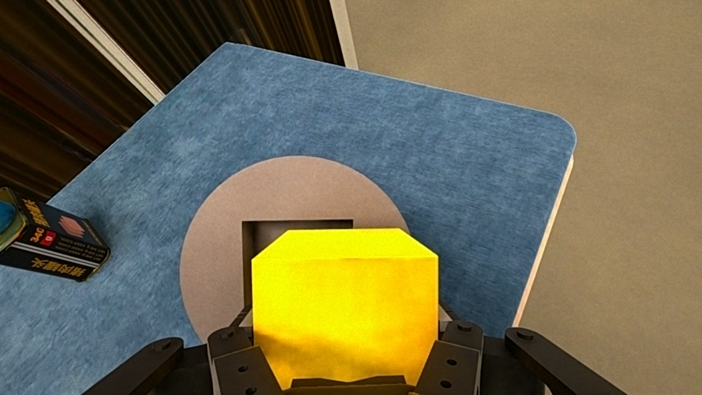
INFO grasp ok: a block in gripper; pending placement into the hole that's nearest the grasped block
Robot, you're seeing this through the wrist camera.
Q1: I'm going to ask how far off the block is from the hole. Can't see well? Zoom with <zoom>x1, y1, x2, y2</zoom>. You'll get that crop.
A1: <zoom>150, 5, 540, 395</zoom>
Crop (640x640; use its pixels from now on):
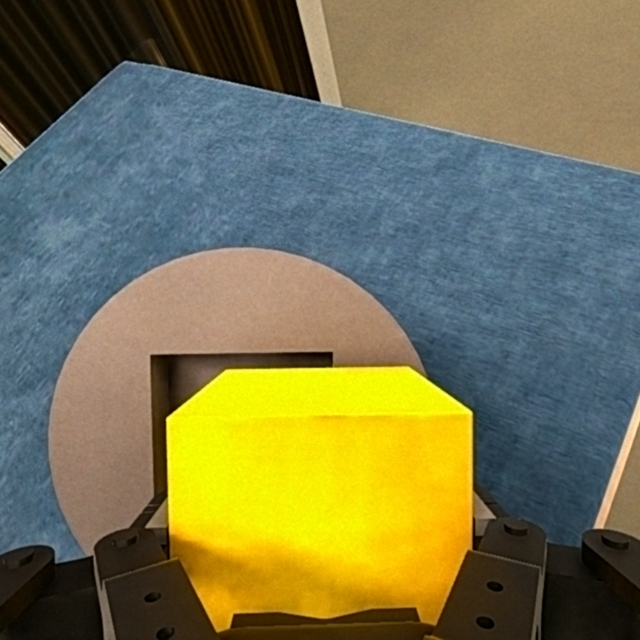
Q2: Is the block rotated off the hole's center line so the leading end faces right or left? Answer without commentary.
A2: left
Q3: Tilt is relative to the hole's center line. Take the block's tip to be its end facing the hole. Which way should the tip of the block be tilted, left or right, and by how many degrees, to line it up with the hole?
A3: Right, 2 degrees
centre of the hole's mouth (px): [243, 443]
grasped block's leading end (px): [319, 458]
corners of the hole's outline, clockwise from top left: [149, 354], [333, 351], [335, 531], [154, 535]
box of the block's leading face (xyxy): [225, 366, 410, 550]
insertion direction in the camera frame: [-0.01, -0.03, 1.00]
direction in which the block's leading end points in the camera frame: [-0.03, -0.04, 1.00]
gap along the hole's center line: 2.2 mm
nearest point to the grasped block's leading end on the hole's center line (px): [242, 445]
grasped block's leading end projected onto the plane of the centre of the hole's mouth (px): [319, 456]
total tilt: 2 degrees
